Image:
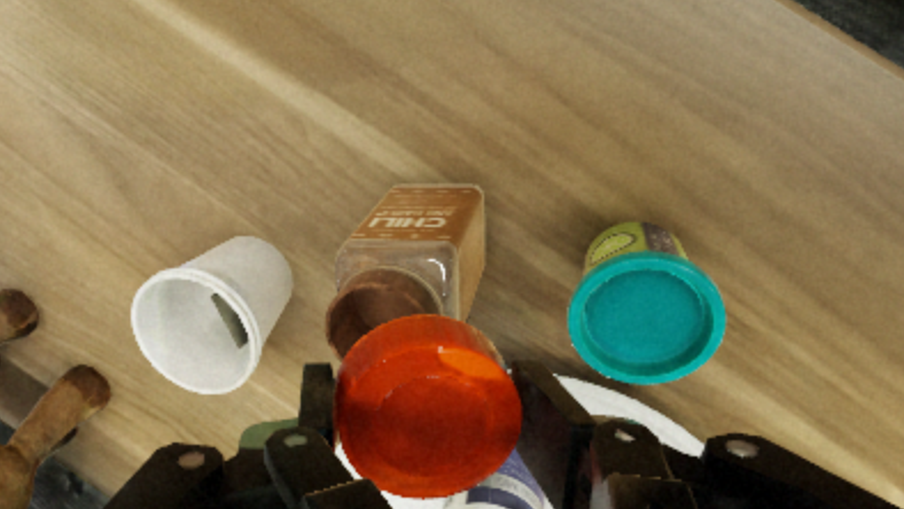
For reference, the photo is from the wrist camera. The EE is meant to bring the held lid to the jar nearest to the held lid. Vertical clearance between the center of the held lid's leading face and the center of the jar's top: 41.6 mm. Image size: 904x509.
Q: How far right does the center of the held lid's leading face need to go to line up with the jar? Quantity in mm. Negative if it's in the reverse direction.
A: -17.7

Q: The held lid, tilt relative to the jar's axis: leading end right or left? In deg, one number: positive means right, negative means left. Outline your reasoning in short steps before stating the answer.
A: Leading end at (420, 392)
10 mm back along its center line: (427, 414)
If it were straight, that would be at (411, 415)
The difference has a component of 14.0 px right
At about 4.25 px/mm, that's 14.0 / 4.25 = 3.3 mm
Its back end leans asin(3.3 / 10) = 19° that way, so its leading end points left
=> -19

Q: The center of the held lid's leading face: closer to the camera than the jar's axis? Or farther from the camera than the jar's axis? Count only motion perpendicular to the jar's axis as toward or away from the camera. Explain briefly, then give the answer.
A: Leading end at (420, 392), jar at (378, 334)
Gap along the axis ≈ 41.6 mm
Pushed straight on, it lands at (448, 317)
Its miss has a component of 44.9 px closer to the camera
Scale that way ≈ 2.7 px/mm
Offset = 44.9 / 2.7 = 16.6 mm
=> Closer

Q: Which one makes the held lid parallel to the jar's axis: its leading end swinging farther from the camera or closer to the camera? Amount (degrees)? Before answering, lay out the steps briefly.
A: Leading end at (420, 392)
10 mm back along its center line: (427, 414)
If it were straight, that would be at (411, 415)
The difference has a component of 5.9 px closer to the camera
At about 3.31 px/mm, that's 5.9 / 3.31 = 1.8 mm
Its back end leans asin(1.8 / 10) = 10° that way, so its leading end points farther from the camera
=> Closer, 10 degrees

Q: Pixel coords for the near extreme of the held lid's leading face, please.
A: (451, 316)

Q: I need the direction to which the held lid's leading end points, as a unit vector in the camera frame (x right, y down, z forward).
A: [-0.04, -0.38, 0.92]
